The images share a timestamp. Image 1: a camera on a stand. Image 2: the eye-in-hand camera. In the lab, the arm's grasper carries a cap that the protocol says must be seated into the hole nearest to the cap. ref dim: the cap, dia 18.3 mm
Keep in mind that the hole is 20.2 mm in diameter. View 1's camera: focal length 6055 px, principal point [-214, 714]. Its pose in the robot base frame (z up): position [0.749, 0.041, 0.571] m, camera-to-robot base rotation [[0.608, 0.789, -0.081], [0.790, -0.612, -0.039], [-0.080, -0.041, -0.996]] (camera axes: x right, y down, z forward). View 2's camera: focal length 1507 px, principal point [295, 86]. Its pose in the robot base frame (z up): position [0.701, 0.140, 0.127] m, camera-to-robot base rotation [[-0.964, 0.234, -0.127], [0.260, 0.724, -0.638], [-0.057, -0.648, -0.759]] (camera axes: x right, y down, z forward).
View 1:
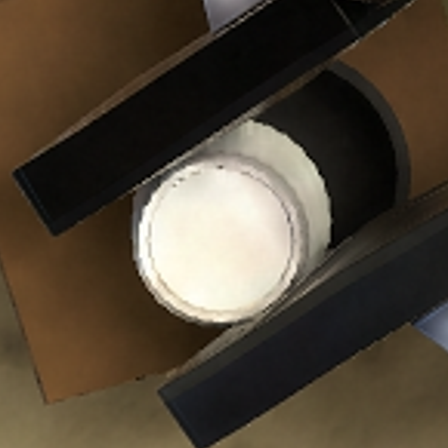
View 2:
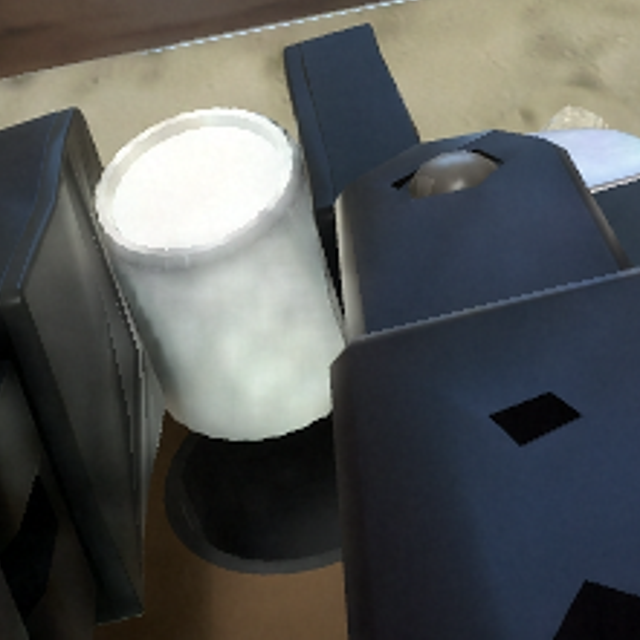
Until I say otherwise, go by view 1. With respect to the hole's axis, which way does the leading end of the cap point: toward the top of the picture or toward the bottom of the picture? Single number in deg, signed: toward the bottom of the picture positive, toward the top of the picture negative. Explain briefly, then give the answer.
Leading end at [231, 218]
10 mm back along its center line: [225, 229]
If it were straight, that would be at [207, 241]
The difference has a component of 13.3 px toward the top of the picture
At about 10.96 px/mm, that's 13.3 / 10.96 = 1.2 mm
Its tail end leans asin(1.2 / 10) = 7° that way, so its leading end points toward the bottom of the picture
Answer: 7
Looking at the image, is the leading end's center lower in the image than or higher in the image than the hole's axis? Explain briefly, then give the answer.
Leading end at [231, 218], hole at [290, 169]
Gap along the axis ≈ 7.9 mm
Pushed straight in, it lands at [251, 200]
Its miss has a component of 32.9 px toward the bottom of the picture
Scale that way ≈ 10.68 px/mm
Offset = 32.9 / 10.68 = 3.1 mm
Answer: Lower
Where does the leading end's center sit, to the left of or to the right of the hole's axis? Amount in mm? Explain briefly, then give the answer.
Leading end at [231, 218], hole at [290, 169]
Gap along the axis ≈ 7.9 mm
Pushed straight in, it lands at [251, 200]
Its miss has a component of 38.6 px to the left
Scale that way ≈ 10.75 px/mm
Offset = 38.6 / 10.75 = 3.6 mm
Answer: Left, 3.6 mm
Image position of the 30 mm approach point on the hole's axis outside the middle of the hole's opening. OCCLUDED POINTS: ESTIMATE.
[217, 238]
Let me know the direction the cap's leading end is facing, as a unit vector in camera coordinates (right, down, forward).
[0.13, -0.18, 0.98]
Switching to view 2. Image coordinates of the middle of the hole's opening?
[303, 460]
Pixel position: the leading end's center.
[265, 348]
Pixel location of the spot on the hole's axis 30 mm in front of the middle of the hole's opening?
[187, 148]
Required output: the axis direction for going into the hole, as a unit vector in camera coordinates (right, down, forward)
[0.27, 0.83, 0.48]
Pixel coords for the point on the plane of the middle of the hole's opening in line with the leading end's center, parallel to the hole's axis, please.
[292, 421]
